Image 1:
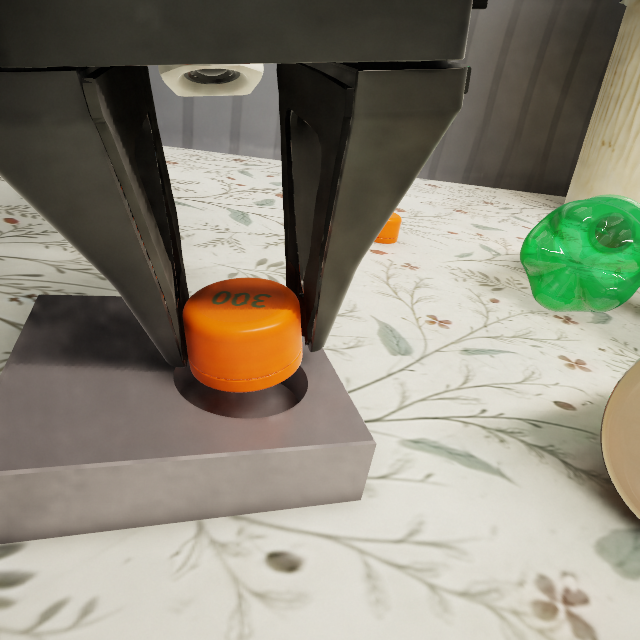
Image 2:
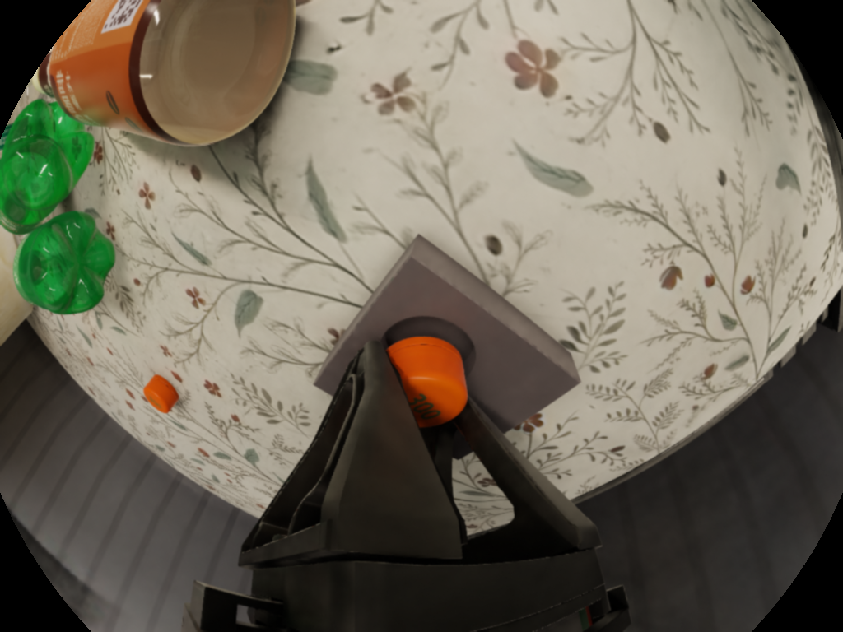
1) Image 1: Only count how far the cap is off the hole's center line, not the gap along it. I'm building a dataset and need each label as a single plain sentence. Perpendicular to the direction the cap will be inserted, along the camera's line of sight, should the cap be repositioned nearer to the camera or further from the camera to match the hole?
It should be repositioned nearer to the camera.
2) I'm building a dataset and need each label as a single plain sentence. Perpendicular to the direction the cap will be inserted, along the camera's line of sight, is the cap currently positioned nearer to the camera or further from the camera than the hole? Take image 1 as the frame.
It is positioned further from the camera.
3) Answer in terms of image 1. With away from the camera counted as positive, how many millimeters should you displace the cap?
-2 mm
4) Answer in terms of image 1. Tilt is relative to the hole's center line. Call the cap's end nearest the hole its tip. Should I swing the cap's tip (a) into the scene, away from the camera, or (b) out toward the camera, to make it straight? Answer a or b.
b
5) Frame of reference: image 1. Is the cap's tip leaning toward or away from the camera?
It's leaning away from the camera.
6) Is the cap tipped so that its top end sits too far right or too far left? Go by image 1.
left
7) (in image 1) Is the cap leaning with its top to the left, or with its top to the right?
Top to the left
